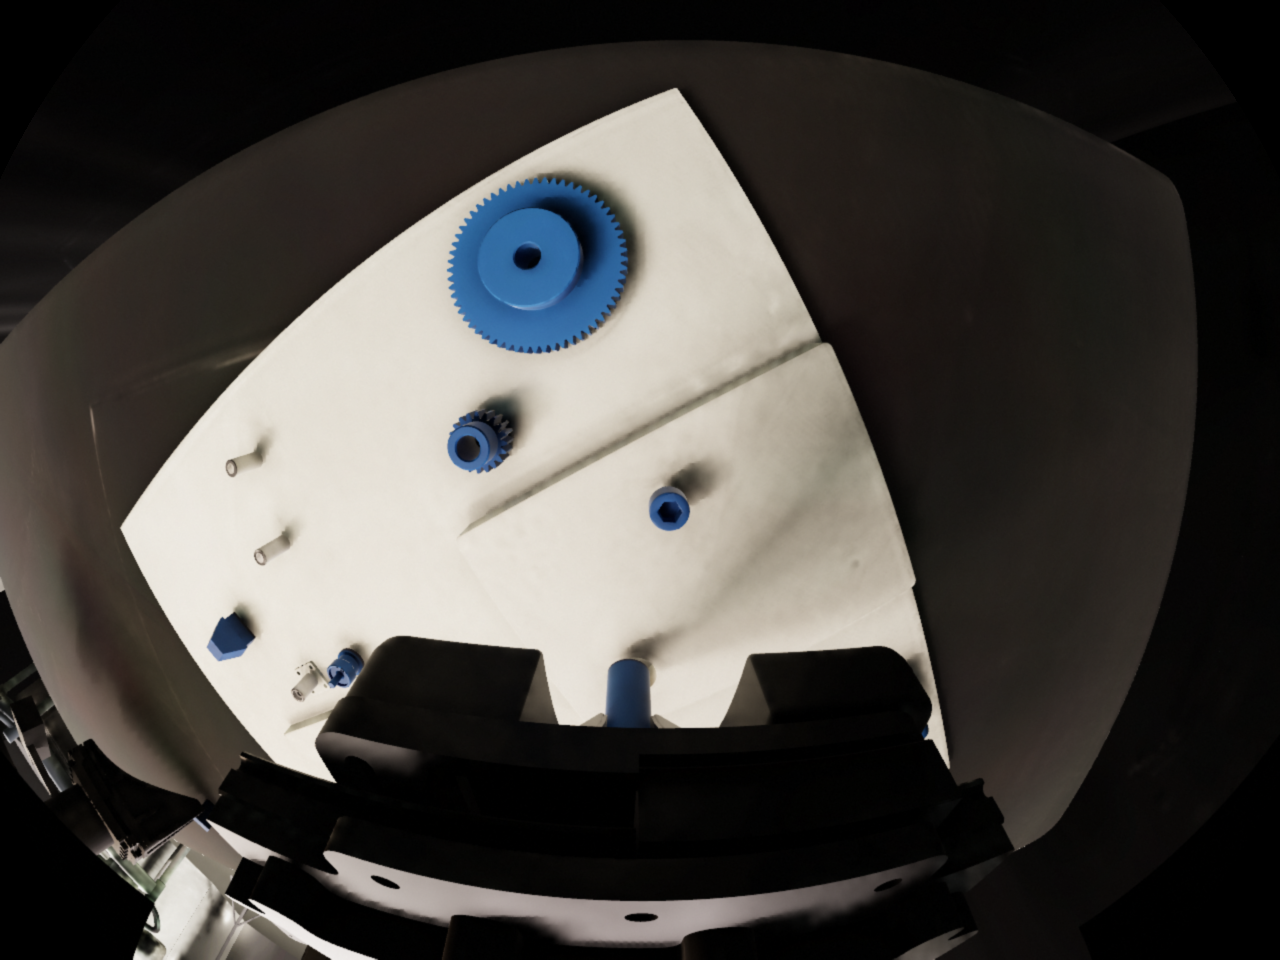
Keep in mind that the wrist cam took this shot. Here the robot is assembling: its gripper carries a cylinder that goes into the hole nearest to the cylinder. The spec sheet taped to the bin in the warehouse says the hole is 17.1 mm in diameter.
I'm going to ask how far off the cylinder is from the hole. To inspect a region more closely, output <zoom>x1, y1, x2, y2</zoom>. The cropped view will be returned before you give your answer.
<zoom>510, 590, 680, 760</zoom>
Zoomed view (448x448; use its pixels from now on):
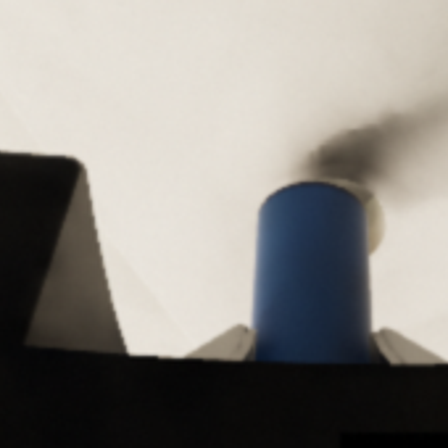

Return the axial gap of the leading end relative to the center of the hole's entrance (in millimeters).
7.2

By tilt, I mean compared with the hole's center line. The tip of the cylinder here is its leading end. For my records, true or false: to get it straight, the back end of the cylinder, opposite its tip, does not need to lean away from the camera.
True

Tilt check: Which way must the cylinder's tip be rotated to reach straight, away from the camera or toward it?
The tip must be rotated 7° away from the camera.

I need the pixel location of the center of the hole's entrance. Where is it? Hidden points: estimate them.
(329, 225)

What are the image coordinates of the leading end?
(312, 219)

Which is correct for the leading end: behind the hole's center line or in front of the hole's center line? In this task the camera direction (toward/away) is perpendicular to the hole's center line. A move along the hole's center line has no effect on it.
In front

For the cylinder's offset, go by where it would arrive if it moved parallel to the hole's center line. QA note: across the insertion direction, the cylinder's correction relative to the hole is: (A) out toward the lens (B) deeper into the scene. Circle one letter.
B

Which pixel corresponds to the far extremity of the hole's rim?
(329, 269)

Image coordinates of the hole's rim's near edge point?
(328, 178)

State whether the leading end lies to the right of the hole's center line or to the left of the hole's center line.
Left

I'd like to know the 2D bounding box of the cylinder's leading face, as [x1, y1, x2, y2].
[257, 178, 368, 257]

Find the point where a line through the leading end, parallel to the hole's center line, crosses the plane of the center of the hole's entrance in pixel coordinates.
(312, 191)
